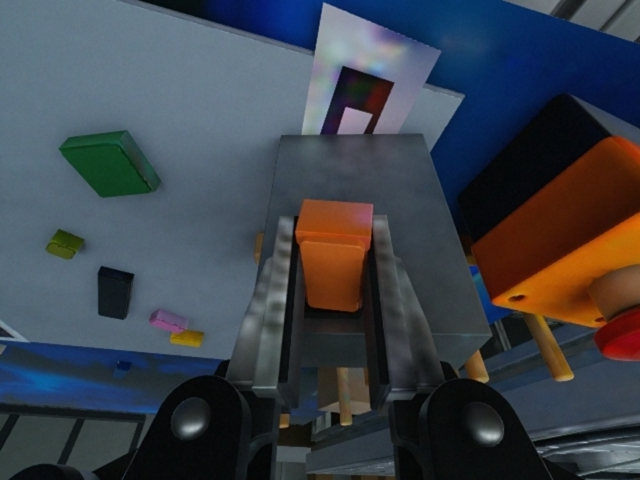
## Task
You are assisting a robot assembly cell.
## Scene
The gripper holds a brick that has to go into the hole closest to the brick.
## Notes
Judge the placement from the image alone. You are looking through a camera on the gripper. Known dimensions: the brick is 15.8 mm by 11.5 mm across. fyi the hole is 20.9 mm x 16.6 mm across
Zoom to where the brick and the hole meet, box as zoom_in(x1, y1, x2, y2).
zoom_in(220, 180, 450, 410)
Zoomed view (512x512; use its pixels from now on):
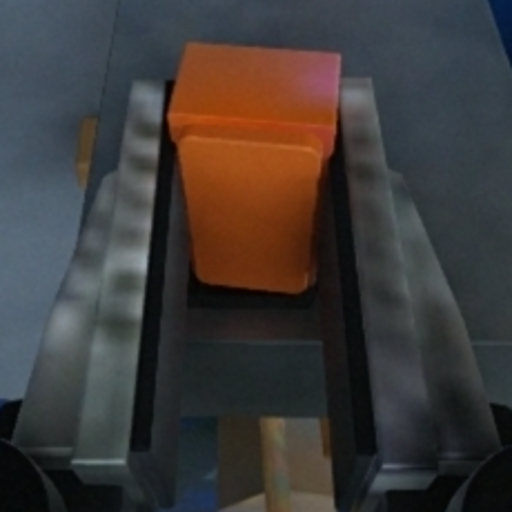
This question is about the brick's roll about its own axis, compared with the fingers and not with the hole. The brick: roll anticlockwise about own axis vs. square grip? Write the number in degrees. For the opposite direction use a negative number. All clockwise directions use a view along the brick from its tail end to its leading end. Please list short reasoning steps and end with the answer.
Across its leading end, its midline runs from (196, 246) to (316, 259)
Square in the fingers, that would run from (195, 253) to (316, 253)
So it's rolled about 7° clockwise
So: -7
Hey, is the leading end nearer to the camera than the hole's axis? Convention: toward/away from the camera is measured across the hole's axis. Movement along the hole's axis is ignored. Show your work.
Leading end at (255, 253), hole at (227, 241)
Gap along the axis ≈ 4.1 mm
Pushed straight in, it lands at (255, 268)
Its miss has a component of 27.2 px nearer to the camera
Scale that way ≈ 6.43 px/mm
Offset = 27.2 / 6.43 = 4.2 mm
So: Yes
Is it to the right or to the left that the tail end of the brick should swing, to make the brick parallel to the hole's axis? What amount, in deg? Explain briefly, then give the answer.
Leading end at (255, 253)
30 mm back along its center line: (254, 101)
If it were straight, that would be at (260, 99)
The difference has a component of 5.5 px to the left
At about 10.27 px/mm, that's 5.5 / 10.27 = 0.5 mm
Its tail end leans asin(0.5 / 30) = 1° that way, so its leading end points to the right
So: 1° right
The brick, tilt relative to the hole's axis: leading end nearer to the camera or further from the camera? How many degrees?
1° further
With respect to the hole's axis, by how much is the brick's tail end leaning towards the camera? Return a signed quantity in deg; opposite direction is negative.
+1
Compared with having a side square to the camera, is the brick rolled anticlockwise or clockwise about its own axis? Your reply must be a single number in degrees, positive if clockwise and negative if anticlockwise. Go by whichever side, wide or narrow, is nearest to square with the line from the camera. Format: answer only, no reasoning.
+7
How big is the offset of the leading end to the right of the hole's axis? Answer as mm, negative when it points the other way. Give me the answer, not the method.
+3.8
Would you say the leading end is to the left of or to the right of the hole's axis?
Right
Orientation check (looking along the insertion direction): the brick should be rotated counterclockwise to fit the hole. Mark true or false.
True
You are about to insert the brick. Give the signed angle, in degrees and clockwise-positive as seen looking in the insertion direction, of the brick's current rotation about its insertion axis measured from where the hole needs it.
+7°
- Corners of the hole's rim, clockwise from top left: (157, 191), (299, 192), (306, 296), (148, 295)
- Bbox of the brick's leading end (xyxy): [194, 210, 319, 297]
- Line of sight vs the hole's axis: 31°
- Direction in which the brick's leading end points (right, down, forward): [0.04, 0.63, 0.78]
